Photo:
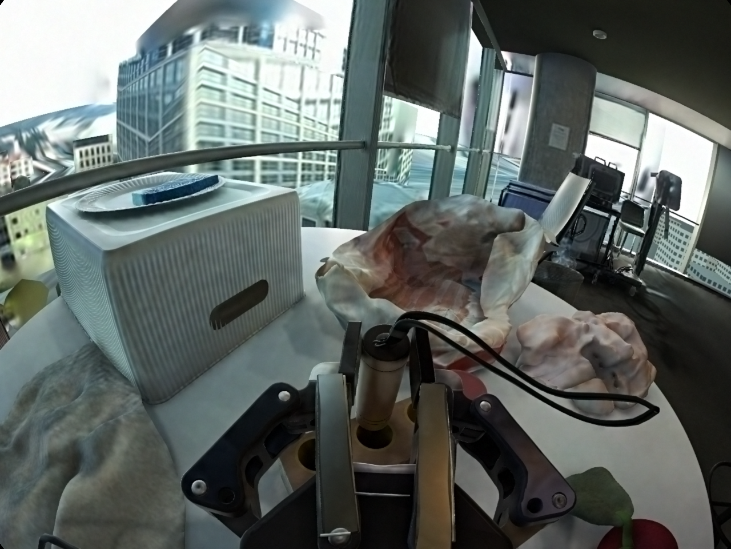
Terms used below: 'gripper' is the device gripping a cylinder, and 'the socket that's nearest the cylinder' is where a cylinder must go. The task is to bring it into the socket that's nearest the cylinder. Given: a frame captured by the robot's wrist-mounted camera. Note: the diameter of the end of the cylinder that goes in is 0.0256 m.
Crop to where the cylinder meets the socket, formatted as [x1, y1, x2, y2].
[270, 300, 450, 480]
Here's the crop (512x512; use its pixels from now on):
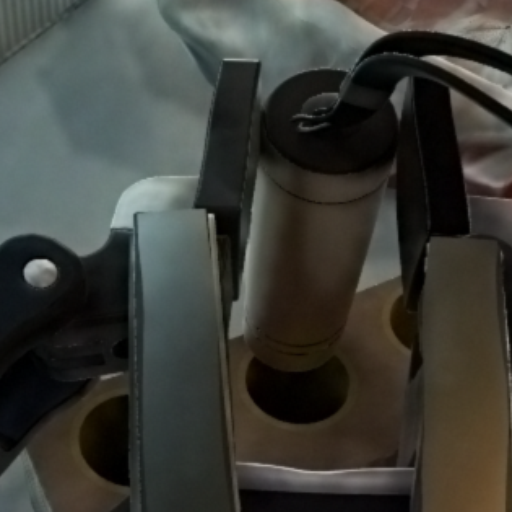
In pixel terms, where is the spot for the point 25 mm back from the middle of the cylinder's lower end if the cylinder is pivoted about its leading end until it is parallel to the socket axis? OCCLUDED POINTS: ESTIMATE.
(304, 265)
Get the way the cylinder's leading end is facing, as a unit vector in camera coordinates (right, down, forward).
[-0.06, 0.78, 0.63]
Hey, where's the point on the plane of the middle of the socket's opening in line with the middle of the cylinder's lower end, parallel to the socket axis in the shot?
(290, 340)
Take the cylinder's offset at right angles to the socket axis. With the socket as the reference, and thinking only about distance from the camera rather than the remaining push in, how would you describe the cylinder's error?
Further from the camera than the target
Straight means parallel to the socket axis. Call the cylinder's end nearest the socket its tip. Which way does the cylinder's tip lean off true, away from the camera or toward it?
Away
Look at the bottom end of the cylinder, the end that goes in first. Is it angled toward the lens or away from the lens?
away
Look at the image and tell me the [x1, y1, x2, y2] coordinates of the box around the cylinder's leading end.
[242, 285, 342, 373]
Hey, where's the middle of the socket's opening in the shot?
(297, 380)
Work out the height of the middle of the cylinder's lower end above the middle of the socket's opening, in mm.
5
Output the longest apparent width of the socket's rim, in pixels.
105
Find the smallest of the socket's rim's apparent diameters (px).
83
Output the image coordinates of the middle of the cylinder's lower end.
(292, 328)
